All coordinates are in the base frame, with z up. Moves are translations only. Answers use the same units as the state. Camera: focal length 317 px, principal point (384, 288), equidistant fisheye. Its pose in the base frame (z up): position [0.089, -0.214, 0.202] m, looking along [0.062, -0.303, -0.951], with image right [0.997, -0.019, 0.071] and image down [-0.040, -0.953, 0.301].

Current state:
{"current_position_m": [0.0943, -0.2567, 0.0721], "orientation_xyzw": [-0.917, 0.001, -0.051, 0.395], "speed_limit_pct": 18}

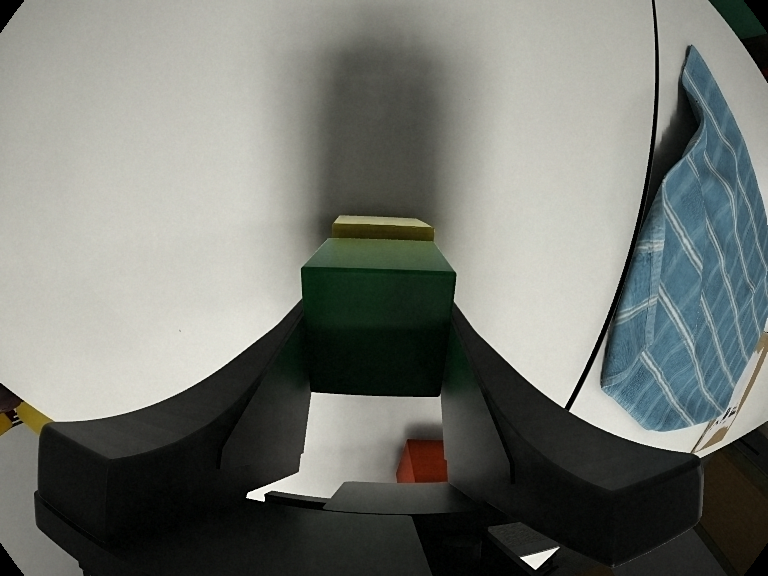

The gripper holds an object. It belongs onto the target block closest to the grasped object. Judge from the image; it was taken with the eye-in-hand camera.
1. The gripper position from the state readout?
[0.0943, -0.2567, 0.0721]

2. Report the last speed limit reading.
18%

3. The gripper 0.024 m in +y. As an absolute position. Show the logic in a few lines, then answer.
Now at [0.0943, -0.2567, 0.0721]
Move by [0.0000, 0.0240, 0.0000]
x: 0.0943 + 0.0000 = 0.0943
y: -0.2567 + 0.0240 = -0.2327
z: 0.0721 + 0.0000 = 0.0721
So: [0.0943, -0.2327, 0.0721]
